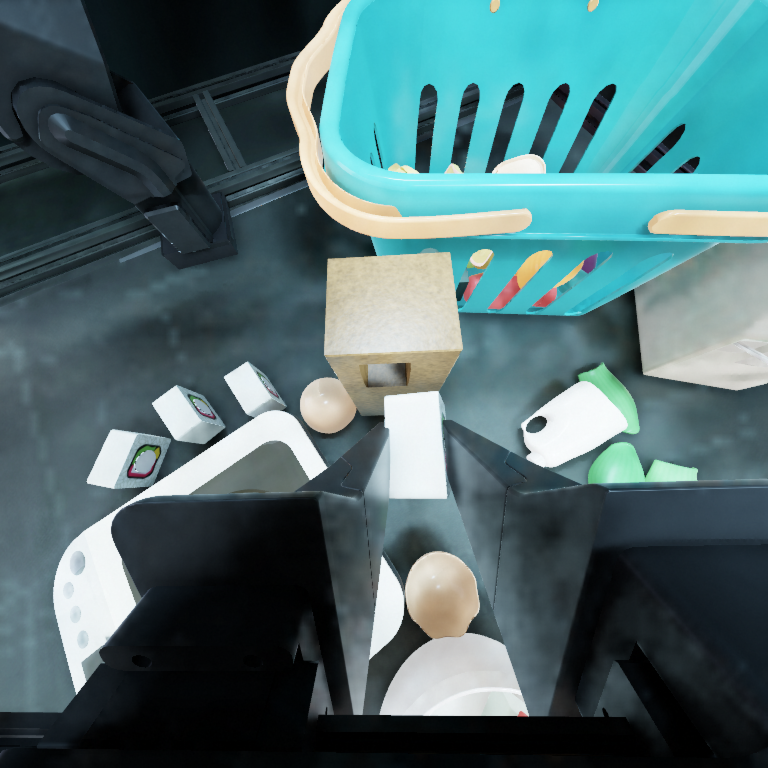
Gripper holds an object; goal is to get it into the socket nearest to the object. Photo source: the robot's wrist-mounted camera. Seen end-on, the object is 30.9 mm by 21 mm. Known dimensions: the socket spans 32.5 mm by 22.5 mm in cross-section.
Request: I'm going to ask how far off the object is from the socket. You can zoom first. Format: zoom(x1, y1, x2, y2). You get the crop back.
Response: zoom(320, 330, 560, 570)
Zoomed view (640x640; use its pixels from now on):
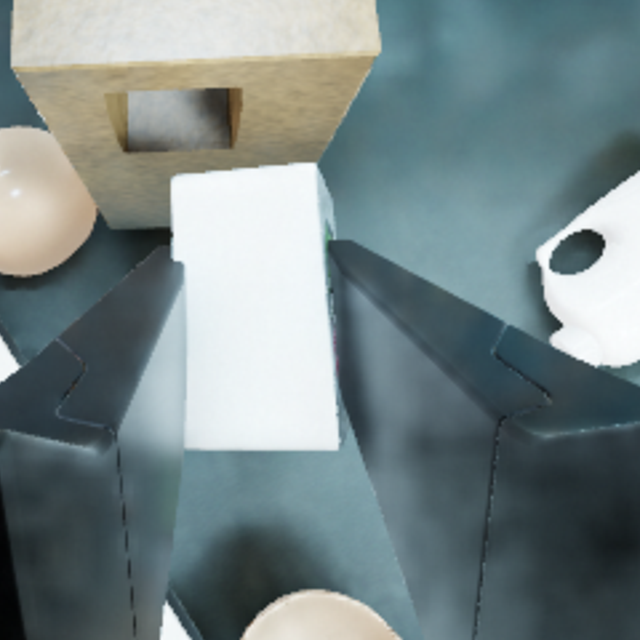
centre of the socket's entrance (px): (176, 124)
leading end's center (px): (259, 187)
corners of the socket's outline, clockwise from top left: (100, 93), (245, 86), (235, 148), (122, 153)
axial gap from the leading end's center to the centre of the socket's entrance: 14.8 mm
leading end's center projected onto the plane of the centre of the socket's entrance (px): (252, 98)
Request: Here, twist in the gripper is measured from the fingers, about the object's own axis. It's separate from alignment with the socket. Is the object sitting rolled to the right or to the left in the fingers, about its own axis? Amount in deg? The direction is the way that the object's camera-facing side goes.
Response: left, 13 degrees
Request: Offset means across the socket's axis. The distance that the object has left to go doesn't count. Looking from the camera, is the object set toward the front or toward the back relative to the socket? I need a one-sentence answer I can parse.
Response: It is set toward the front.
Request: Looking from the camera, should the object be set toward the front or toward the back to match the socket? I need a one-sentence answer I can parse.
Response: It should be set toward the back.
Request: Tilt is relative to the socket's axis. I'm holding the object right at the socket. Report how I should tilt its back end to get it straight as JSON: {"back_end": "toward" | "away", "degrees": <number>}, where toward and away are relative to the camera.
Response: {"back_end": "toward", "degrees": 3}
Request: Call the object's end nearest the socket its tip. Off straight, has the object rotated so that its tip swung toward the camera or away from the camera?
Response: Toward the camera
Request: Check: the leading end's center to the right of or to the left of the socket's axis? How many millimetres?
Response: right, 13.2 mm
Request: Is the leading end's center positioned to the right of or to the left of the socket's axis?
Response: right
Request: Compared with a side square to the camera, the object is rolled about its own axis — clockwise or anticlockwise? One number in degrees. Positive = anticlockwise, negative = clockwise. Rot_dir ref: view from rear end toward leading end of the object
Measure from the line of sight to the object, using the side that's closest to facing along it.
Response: +9
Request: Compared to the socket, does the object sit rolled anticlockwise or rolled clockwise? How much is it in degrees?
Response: anticlockwise, 14 degrees
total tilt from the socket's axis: 3 degrees
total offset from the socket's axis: 16.7 mm
